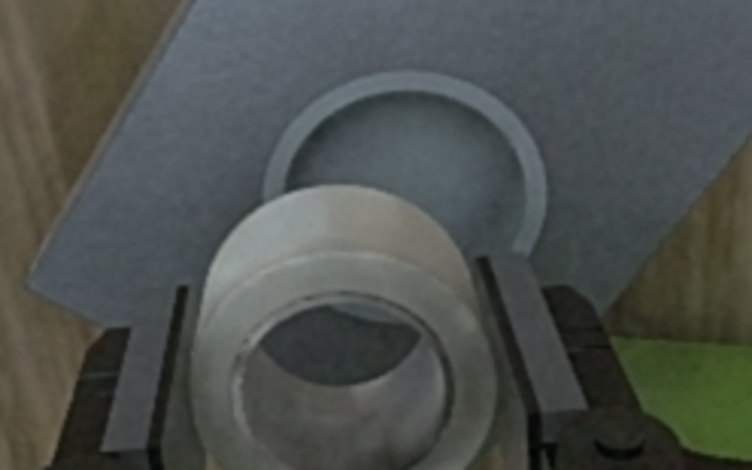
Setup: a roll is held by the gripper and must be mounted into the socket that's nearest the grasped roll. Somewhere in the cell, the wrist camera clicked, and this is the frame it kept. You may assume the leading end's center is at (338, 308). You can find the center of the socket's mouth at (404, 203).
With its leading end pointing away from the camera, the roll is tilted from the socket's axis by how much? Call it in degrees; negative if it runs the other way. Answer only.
+4.4

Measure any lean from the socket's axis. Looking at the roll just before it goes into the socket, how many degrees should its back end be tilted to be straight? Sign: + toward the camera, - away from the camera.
-4.4°

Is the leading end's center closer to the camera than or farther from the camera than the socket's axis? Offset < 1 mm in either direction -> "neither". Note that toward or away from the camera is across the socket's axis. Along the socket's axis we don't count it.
farther

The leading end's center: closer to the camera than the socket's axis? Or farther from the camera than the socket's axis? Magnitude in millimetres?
farther, 1.7 mm

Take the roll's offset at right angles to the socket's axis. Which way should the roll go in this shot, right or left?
It should go right.

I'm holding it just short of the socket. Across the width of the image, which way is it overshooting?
To the left.
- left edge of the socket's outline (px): (283, 213)
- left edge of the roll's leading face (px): (204, 319)
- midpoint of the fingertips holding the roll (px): (340, 349)
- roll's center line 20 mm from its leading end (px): (341, 382)
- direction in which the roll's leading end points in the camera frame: [0.02, -0.31, 0.95]
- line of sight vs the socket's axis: 27.8 degrees
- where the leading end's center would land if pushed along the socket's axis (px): (335, 217)
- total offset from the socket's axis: 11.8 mm
